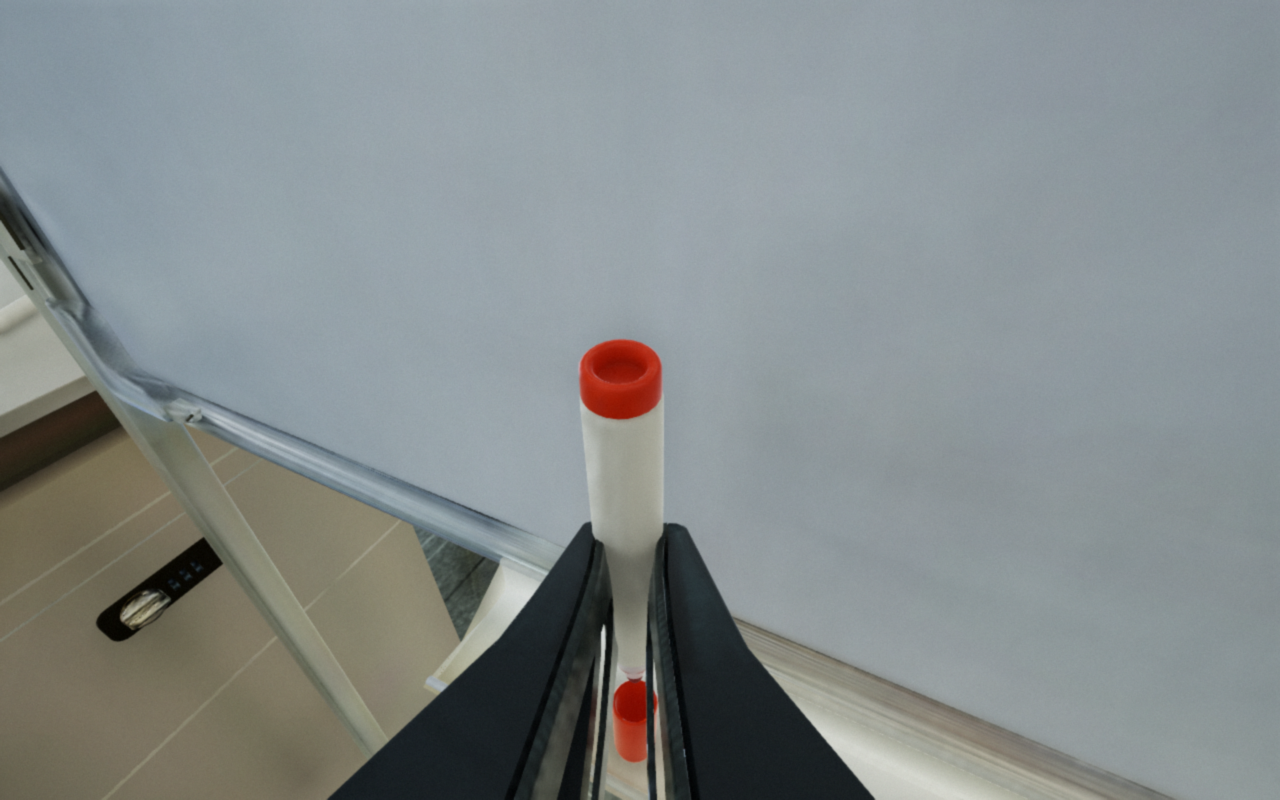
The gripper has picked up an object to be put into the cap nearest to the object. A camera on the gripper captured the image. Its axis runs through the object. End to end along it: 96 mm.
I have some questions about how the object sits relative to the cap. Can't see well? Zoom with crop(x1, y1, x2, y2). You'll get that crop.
crop(550, 600, 700, 750)
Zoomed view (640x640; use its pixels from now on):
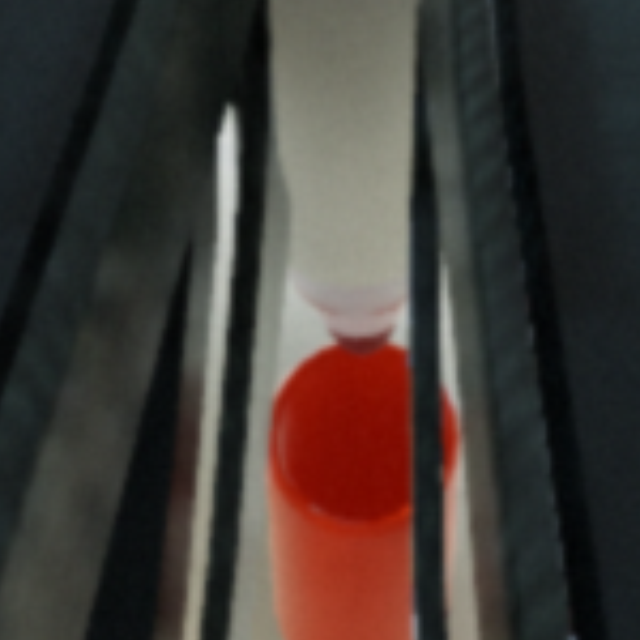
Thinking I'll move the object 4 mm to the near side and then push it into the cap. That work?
No. Tilt the object's tail end 4 degrees to the far side, pivoting on its bottom. Then make that move, and slide it straight in.
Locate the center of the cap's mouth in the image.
(362, 432)
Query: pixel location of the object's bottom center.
(362, 340)
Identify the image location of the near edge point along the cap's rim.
(364, 520)
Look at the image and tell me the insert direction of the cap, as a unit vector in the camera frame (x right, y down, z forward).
[0.01, 0.78, 0.63]
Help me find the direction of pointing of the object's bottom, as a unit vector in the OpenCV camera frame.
[0.01, 0.73, 0.69]
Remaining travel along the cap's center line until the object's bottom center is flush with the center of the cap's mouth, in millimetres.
3 mm
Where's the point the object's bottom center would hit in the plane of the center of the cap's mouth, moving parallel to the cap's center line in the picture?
(363, 366)
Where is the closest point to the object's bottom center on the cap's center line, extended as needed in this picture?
(361, 407)
